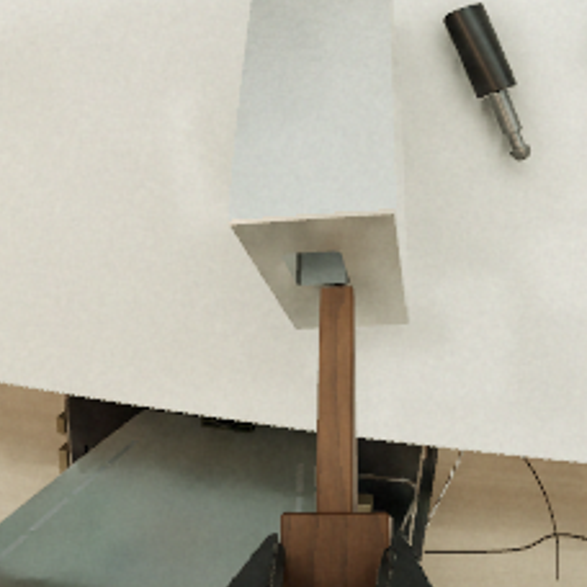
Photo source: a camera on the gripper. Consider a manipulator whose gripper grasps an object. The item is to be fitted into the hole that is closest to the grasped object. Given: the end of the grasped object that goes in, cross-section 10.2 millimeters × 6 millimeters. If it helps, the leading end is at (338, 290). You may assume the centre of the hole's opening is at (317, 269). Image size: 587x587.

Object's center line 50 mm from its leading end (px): (338, 571)
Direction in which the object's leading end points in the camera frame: [-0.02, -0.96, 0.27]
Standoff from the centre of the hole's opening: 0.9 mm
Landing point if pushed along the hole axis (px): (338, 285)
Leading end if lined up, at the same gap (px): (317, 274)
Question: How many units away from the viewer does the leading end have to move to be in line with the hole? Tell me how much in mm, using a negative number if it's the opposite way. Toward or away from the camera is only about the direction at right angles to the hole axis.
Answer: -7.9
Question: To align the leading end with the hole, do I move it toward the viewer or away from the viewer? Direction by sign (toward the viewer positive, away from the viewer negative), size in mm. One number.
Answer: 7.9
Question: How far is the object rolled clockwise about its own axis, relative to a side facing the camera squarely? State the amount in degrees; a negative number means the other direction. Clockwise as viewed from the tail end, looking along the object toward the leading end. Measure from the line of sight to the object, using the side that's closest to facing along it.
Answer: -6
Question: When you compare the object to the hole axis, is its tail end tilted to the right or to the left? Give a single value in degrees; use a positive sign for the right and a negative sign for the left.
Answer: -1
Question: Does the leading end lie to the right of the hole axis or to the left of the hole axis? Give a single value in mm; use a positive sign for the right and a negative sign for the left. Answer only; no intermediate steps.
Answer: 3.7
